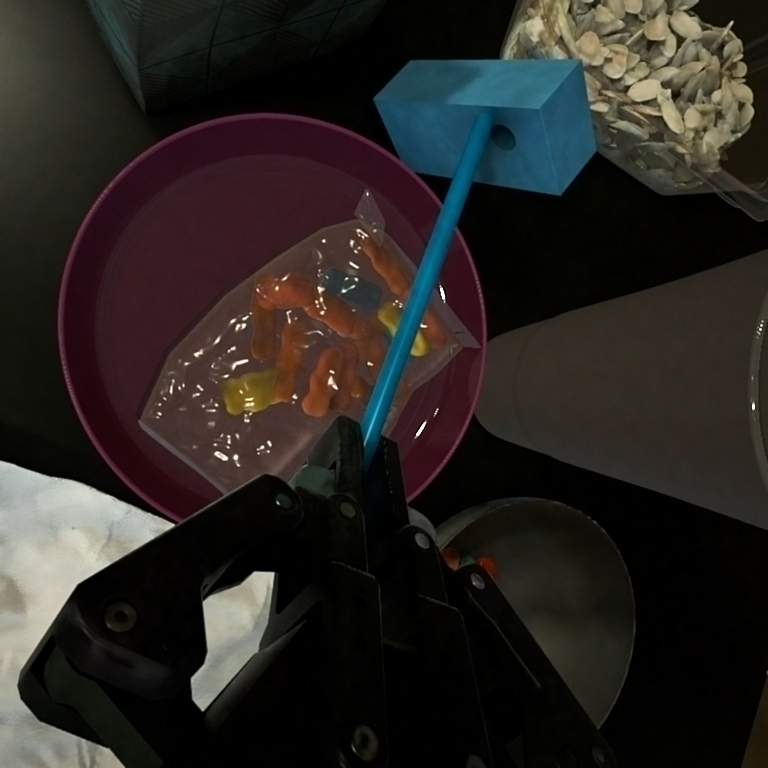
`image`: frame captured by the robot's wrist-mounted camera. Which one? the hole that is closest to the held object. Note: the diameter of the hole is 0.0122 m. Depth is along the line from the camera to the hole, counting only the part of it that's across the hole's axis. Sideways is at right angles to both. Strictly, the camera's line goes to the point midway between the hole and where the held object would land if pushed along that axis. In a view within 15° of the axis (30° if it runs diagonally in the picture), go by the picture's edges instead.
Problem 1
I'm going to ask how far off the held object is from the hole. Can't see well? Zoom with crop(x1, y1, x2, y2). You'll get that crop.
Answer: crop(410, 50, 560, 200)
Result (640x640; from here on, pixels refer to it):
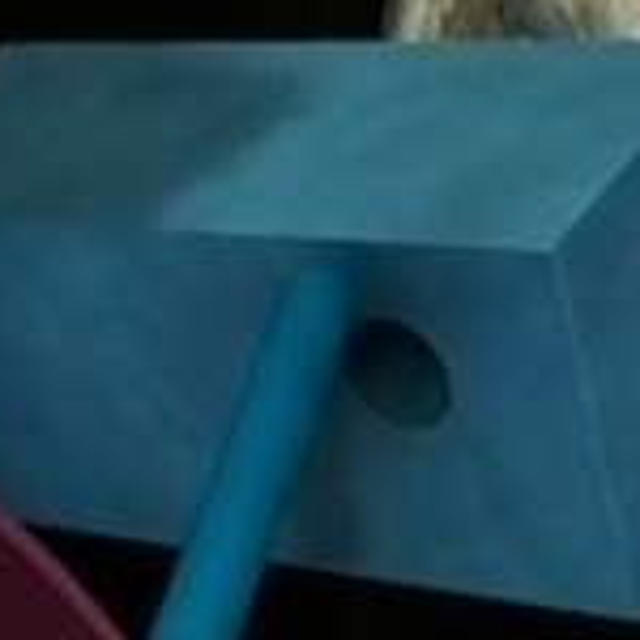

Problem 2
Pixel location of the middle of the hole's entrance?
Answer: x=396, y=374

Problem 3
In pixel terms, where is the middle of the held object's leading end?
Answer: x=321, y=291

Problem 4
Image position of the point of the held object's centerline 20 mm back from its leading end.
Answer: x=259, y=460

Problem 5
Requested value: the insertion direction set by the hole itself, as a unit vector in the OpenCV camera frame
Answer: [0.61, -0.75, 0.25]

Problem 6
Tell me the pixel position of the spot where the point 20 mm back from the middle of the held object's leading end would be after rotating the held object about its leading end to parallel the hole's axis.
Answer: x=194, y=433

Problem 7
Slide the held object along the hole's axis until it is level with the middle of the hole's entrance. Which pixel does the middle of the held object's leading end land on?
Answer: x=340, y=269

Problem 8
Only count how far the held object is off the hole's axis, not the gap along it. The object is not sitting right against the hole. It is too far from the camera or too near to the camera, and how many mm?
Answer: Too near to the camera, by 4.6 mm.

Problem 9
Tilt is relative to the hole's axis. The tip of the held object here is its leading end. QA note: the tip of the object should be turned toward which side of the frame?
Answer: Right

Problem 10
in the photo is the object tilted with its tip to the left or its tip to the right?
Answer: left

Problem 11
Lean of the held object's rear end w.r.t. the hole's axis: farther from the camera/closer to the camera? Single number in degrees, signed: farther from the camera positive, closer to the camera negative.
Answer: -7

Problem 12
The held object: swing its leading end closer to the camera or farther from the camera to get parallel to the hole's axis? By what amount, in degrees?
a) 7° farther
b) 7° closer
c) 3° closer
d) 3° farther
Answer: b

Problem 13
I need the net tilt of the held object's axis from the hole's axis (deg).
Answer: 19
